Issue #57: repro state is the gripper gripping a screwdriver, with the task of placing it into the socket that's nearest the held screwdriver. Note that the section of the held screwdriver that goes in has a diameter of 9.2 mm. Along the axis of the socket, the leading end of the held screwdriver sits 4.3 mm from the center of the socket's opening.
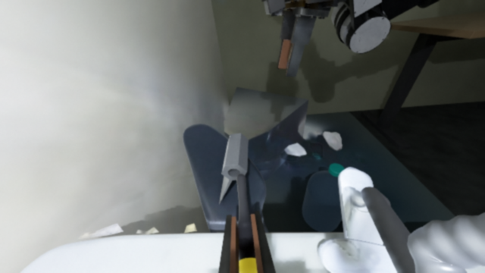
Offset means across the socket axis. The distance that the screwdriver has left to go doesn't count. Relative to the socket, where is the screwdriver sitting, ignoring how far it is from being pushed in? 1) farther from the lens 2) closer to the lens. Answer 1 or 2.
2
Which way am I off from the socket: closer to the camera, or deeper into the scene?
Closer to the camera.
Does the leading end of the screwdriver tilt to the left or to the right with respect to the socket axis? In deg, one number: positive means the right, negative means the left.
-7
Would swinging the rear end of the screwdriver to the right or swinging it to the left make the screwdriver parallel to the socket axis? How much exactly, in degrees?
7° left
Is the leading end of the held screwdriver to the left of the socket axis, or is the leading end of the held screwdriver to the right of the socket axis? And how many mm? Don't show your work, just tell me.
7.0 mm right
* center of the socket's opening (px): (234, 173)
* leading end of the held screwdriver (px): (240, 175)
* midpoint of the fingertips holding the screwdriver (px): (244, 222)
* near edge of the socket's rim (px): (234, 168)
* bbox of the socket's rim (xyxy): [227, 168, 240, 177]
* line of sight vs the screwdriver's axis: 52°
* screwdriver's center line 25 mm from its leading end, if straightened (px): (239, 198)
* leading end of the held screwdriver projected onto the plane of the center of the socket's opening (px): (241, 171)
